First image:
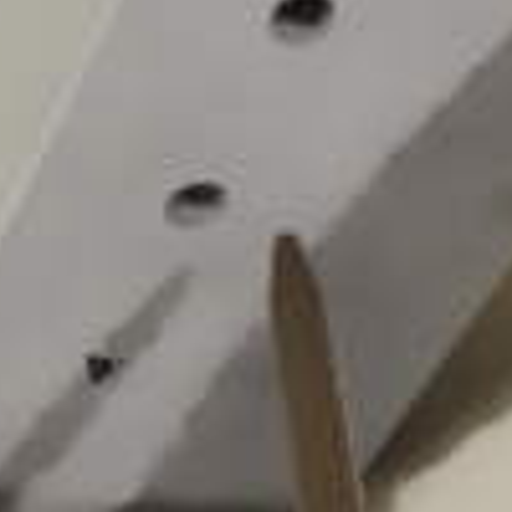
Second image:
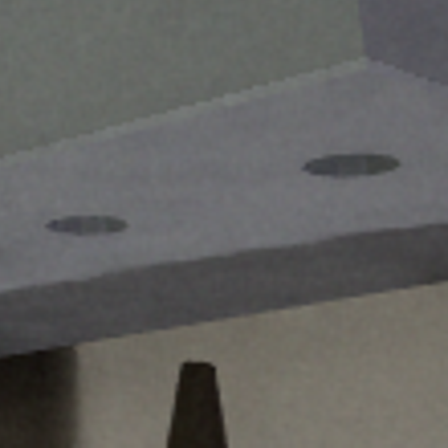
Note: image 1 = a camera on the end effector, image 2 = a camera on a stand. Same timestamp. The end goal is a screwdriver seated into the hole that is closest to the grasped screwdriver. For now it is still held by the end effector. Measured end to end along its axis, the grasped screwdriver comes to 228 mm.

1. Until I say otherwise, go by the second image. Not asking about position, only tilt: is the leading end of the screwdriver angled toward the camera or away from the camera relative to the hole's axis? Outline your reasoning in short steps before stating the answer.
If it were straight, the screwdriver would be seen about 81° from end-on
It's seen about 73° from end-on
Its tail end leans 81 - 73 = 8° toward the camera, so its leading end points away from the camera
Answer: away
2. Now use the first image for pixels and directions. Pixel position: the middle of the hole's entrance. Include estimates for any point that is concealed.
(196, 205)
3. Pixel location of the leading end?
(285, 241)
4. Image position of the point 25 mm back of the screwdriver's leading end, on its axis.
(319, 437)
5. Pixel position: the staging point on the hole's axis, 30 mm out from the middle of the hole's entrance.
(274, 440)
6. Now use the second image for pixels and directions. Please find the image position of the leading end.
(197, 365)
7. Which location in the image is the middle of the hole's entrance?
(88, 225)
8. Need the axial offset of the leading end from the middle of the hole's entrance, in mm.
10.8 mm
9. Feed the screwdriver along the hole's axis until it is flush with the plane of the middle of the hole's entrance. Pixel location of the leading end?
(184, 218)
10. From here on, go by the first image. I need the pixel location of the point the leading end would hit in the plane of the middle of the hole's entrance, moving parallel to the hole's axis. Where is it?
(256, 162)
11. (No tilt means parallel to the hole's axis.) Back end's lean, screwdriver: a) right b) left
b
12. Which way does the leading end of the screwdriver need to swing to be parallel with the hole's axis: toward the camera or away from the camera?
toward
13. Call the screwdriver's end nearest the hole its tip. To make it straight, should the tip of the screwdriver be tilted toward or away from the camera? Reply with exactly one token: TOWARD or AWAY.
TOWARD
